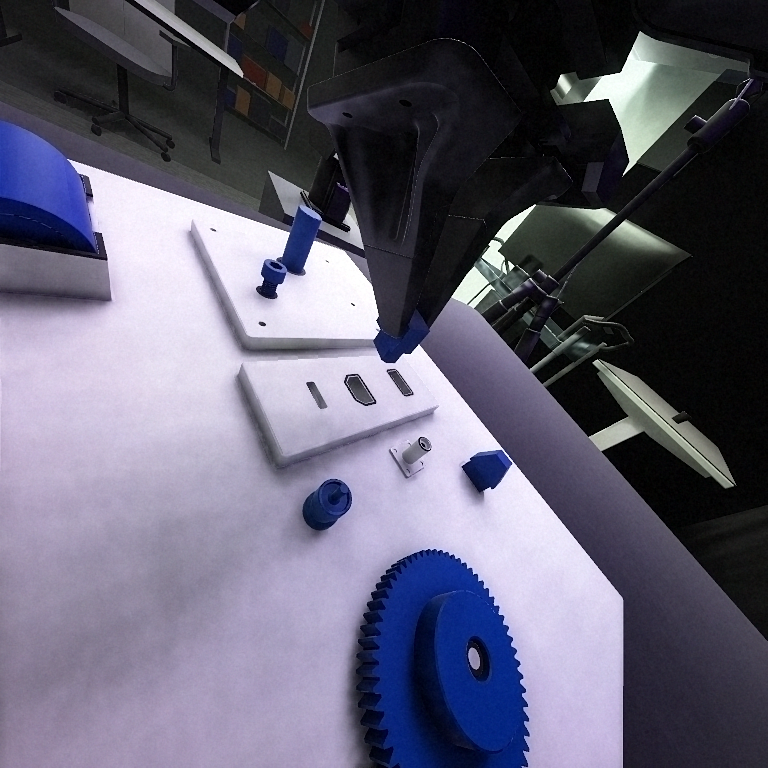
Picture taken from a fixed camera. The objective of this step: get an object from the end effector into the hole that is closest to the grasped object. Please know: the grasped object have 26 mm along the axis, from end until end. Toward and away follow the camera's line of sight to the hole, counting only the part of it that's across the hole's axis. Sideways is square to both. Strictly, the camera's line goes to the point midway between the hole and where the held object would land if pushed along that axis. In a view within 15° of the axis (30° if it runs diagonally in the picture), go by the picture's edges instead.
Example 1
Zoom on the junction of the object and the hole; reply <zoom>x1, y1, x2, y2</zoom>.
<zoom>320, 310, 420, 410</zoom>
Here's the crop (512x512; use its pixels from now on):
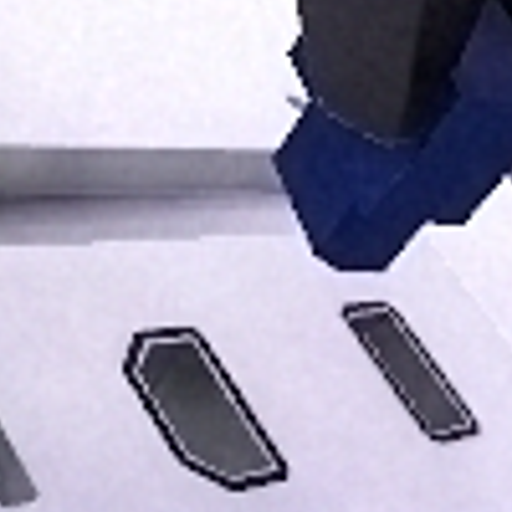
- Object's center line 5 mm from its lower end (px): (348, 175)
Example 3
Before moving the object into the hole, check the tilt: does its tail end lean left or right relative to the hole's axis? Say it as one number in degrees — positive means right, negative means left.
0
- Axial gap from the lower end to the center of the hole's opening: 27.0 mm
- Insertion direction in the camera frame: [-0.52, 0.63, 0.58]
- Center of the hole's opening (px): (198, 407)
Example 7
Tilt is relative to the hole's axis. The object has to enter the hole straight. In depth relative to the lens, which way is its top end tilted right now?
Toward the lens
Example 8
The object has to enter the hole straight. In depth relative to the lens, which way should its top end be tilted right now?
Away from the lens
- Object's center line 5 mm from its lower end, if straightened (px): (350, 172)
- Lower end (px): (324, 207)
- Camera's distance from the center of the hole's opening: 14.7 cm
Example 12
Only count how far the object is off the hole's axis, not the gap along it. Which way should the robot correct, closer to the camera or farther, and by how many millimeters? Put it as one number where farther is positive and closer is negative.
-4.7 mm
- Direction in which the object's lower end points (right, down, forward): [-0.48, 0.56, 0.68]
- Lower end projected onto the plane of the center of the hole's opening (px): (200, 375)
